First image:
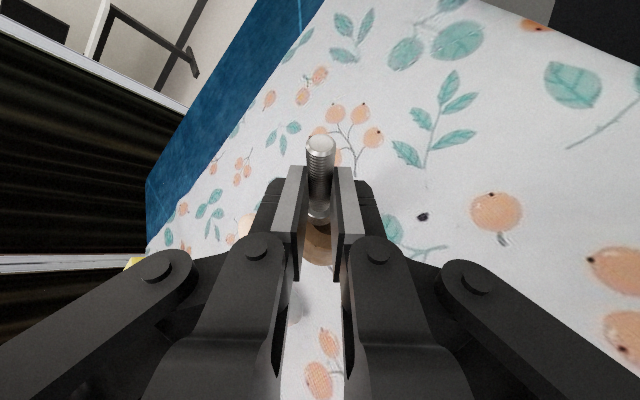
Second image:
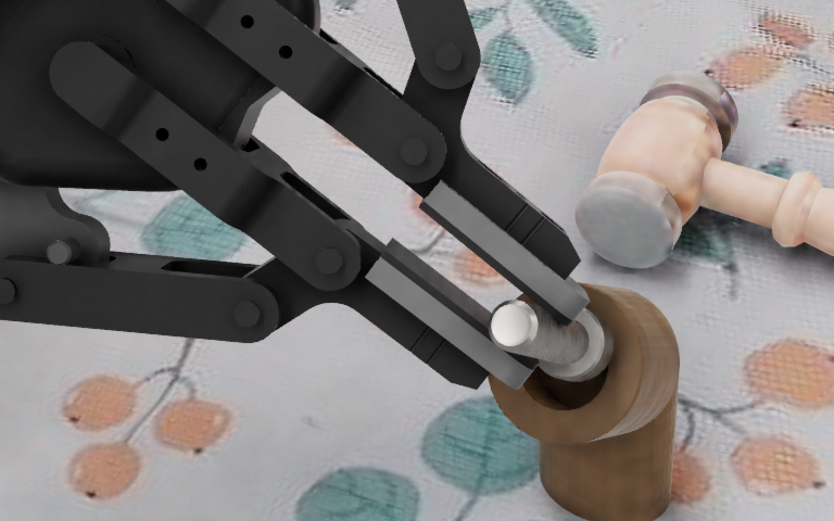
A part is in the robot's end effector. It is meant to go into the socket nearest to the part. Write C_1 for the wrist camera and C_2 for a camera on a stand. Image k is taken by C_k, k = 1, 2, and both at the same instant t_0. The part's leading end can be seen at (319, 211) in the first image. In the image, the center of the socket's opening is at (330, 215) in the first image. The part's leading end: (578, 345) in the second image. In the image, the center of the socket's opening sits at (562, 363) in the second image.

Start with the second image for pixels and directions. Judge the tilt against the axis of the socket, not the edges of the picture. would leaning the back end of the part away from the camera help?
yes
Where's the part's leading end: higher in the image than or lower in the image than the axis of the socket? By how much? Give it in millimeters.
3.8 mm higher
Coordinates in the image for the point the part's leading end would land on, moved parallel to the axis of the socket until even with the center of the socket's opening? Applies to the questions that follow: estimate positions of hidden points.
(581, 344)
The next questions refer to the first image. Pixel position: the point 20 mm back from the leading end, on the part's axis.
(319, 191)
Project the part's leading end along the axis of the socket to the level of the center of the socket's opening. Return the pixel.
(319, 213)
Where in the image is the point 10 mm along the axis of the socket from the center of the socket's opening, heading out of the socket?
(333, 207)
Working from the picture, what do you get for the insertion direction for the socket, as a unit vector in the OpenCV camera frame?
[-0.10, 0.49, 0.87]
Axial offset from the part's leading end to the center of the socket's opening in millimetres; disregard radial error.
2.1 mm
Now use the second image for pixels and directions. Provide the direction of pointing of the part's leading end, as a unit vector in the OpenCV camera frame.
[0.35, 0.13, 0.93]
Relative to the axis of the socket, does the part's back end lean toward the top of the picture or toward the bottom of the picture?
Up
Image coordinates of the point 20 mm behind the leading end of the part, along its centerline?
(553, 337)
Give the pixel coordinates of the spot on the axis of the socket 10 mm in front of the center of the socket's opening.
(547, 363)
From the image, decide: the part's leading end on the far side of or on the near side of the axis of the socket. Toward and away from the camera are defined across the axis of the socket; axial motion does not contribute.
Near side
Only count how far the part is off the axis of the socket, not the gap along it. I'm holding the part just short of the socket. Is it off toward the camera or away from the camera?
It's off toward the camera.
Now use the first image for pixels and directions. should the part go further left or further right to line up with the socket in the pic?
further right
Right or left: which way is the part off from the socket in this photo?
It's off to the left.
